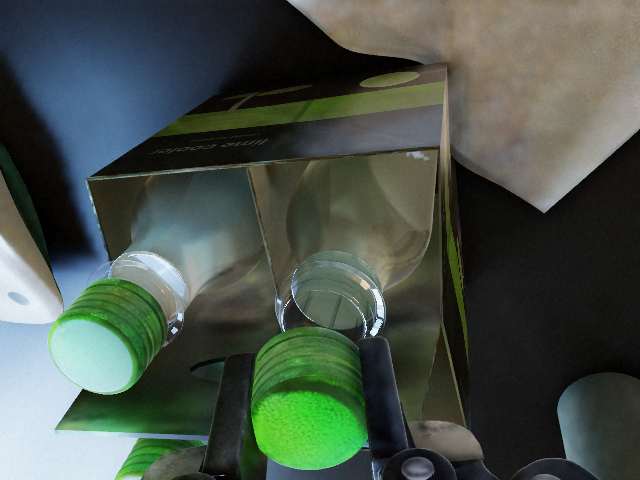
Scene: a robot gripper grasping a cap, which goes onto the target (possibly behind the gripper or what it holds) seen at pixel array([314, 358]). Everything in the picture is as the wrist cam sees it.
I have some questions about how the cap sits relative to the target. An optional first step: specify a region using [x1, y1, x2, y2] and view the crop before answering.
[230, 310, 400, 480]
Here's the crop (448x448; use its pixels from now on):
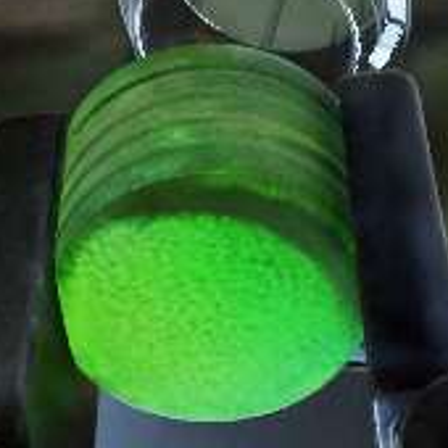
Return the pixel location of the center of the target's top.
(221, 127)
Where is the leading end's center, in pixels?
(210, 165)
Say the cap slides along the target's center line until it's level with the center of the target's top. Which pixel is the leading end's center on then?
(222, 129)
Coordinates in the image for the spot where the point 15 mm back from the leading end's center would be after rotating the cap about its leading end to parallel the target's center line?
(171, 285)
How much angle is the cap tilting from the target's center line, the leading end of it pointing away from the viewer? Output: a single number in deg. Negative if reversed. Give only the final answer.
3.9
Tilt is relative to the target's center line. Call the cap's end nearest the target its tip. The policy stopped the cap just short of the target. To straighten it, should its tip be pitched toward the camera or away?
Its tip should be pitched toward the camera.
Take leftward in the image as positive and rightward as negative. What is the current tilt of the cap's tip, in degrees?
11.5°
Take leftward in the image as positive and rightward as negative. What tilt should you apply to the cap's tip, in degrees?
-11.5°
